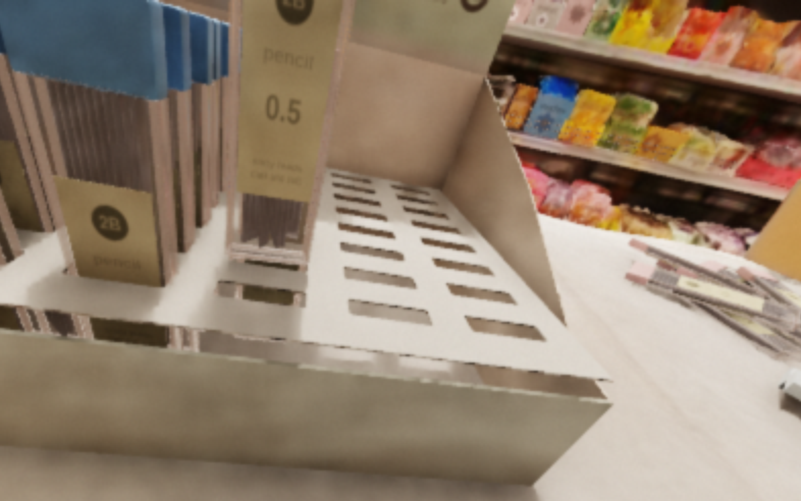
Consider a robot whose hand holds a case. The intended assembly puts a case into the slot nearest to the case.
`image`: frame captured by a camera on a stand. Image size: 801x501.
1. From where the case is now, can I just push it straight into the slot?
No. Turn the case 5° clockwise, as seen from its tail end. Then guide it straight in.
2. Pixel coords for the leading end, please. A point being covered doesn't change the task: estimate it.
(267, 256)
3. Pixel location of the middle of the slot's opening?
(269, 260)
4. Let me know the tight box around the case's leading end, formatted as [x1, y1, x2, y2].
[224, 245, 308, 267]
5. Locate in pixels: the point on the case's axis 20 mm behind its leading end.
(277, 163)
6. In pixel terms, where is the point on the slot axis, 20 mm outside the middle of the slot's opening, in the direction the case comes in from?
(278, 168)
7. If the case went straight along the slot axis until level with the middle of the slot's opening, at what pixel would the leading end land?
(267, 260)
